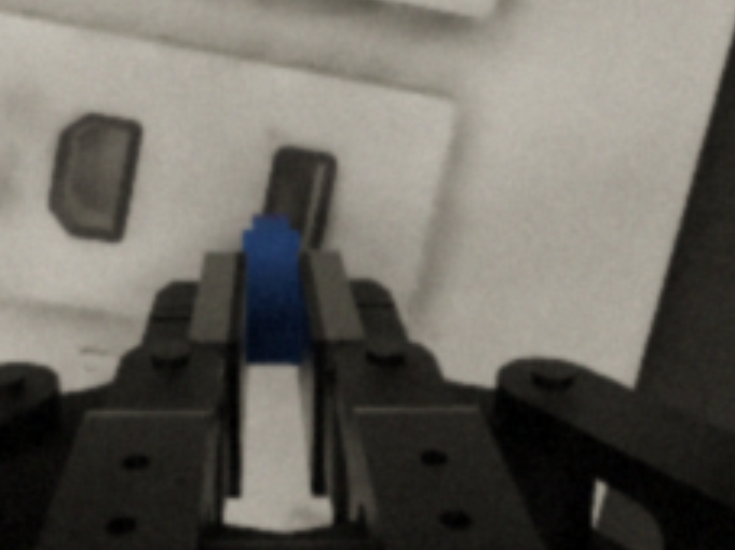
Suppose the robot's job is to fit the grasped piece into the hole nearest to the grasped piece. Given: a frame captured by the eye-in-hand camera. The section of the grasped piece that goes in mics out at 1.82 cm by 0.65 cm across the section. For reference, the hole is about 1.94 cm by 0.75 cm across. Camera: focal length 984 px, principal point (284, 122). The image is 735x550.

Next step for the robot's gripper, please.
Swing the grasped piece's rear end 3° to the right and 7° toward the viewer, pivoting on its leading end. Twist it 11° clockwise, as seen from its rear end. Move the grasped piece 6.0 mm to the right and 6.8 mm toward the viewer. Then push it straight in.
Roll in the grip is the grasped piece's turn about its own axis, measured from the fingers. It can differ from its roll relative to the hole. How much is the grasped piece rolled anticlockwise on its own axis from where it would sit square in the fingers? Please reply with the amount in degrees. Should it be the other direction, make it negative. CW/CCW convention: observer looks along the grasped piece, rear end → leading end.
0
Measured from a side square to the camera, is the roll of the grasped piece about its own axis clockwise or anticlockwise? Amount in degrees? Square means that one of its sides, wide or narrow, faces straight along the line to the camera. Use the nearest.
Clockwise, 2°
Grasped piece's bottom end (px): (270, 260)
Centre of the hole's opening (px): (295, 212)
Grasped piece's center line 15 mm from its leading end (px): (271, 300)
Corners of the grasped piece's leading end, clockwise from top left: (252, 213), (288, 213), (287, 305), (252, 305)
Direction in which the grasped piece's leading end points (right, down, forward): [-0.03, -0.31, 0.95]
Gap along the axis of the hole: 3.7 mm
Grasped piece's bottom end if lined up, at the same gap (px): (296, 218)
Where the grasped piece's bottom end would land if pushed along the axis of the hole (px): (269, 254)
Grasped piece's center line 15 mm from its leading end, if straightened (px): (273, 290)
